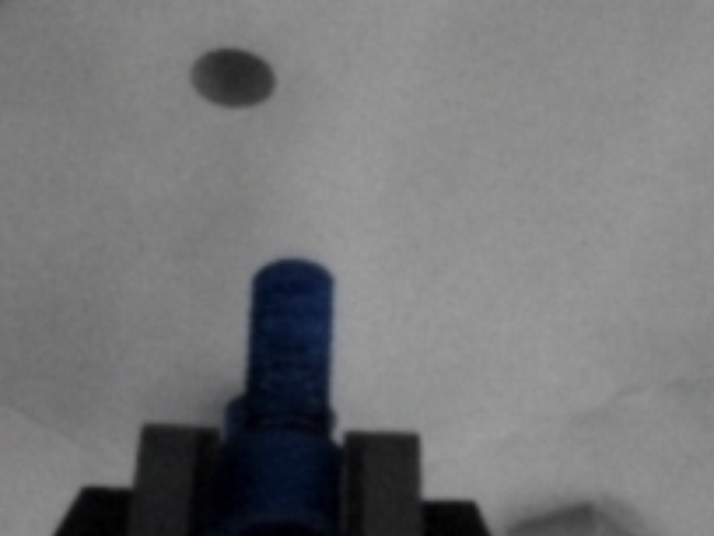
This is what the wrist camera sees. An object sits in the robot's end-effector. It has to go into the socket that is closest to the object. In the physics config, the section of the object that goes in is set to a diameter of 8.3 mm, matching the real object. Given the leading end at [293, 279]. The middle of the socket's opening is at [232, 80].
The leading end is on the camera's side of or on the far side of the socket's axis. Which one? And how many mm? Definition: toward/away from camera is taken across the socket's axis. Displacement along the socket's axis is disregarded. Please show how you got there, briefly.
Leading end at [293, 279], socket at [232, 80]
Gap along the axis ≈ 24.0 mm
Pushed straight in, it lands at [305, 98]
Its miss has a component of 12.0 px away from the camera
Scale that way ≈ 6.29 px/mm
Offset = 12.0 / 6.29 = 1.9 mm
Answer: Far side, 1.9 mm

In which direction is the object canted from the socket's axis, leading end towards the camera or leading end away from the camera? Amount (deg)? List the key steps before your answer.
If it were straight, the object would be seen about 55° from end-on
It's seen about 55° from end-on
Its back end leans 55 - 55 = 0°
Answer: 0 deg

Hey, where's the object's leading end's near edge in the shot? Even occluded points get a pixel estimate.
[296, 255]

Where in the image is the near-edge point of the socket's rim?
[233, 50]

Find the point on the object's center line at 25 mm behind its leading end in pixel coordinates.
[278, 502]

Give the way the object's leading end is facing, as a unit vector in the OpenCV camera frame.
[0.05, -0.87, 0.50]

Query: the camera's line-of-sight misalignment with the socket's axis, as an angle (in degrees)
48 deg
